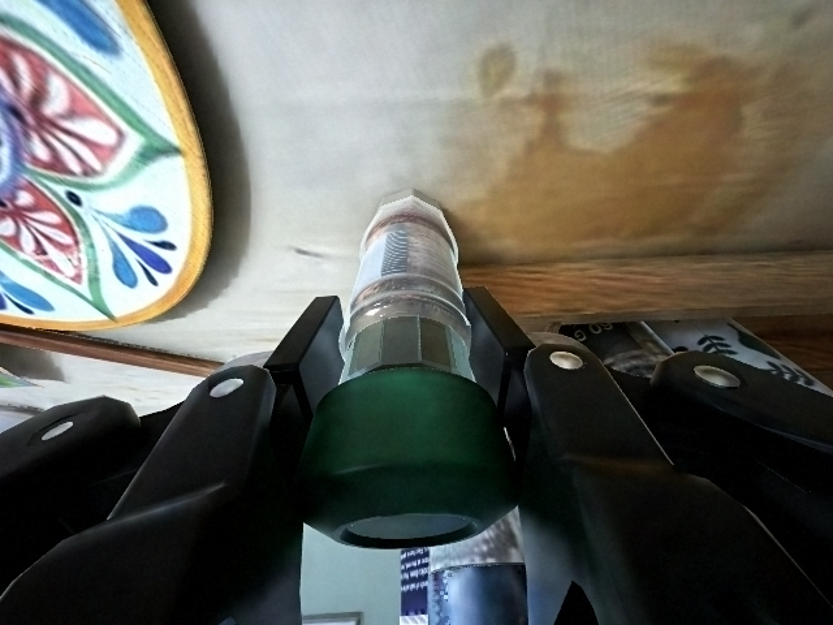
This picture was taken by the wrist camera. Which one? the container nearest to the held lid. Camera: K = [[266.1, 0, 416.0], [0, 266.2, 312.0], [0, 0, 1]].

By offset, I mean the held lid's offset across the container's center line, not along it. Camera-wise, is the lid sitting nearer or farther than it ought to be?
nearer
